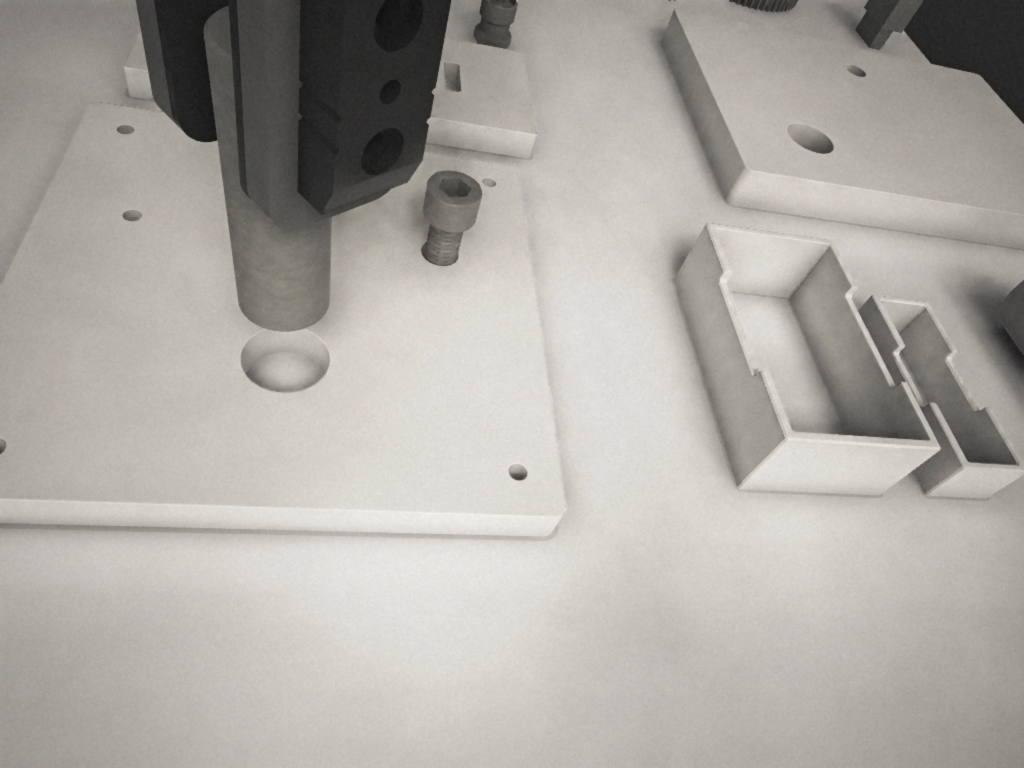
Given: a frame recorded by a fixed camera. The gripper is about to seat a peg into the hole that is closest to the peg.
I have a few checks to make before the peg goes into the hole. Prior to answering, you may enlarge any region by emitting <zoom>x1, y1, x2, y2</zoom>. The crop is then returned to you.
<zoom>180, 170, 430, 420</zoom>
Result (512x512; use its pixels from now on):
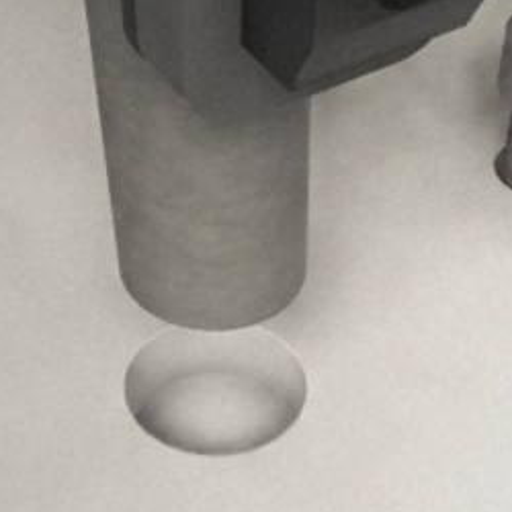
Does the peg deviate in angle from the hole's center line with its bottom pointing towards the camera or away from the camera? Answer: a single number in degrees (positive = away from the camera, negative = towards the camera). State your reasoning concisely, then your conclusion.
If it were straight, the peg would be seen about 43° from end-on
It's seen about 42° from end-on
Its rear end leans 43 - 42 = 1° towards the camera, so its bottom points away from the camera
Answer: +1
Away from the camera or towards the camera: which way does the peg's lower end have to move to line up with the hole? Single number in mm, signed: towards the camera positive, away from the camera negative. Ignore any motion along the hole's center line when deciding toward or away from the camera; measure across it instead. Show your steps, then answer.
Bottom at (214, 266), hole at (217, 384)
Gap along the axis ≈ 18.5 mm
Pushed straight in, it lands at (218, 397)
Its miss has a component of 13.2 px towards the camera
Scale that way ≈ 8.05 px/mm
Offset = 13.2 / 8.05 = 1.6 mm
Answer: -1.6
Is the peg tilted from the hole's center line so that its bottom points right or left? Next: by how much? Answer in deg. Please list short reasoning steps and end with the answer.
Bottom at (214, 266)
10 mm back along its center line: (210, 183)
If it were straight, that would be at (212, 182)
The difference has a component of 2.3 px left
At about 12.84 px/mm, that's 2.3 / 12.84 = 0.2 mm
Its rear end leans asin(0.2 / 10) = 1° that way, so its bottom points right
Answer: right, 1°
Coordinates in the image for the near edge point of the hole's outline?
(218, 454)
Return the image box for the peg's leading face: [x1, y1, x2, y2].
[119, 201, 306, 334]
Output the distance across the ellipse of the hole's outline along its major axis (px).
181 px
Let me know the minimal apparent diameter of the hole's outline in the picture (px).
133 px
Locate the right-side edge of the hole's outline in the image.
(306, 383)
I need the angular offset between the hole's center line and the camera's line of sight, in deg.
39°
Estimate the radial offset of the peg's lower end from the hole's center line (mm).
1.6 mm
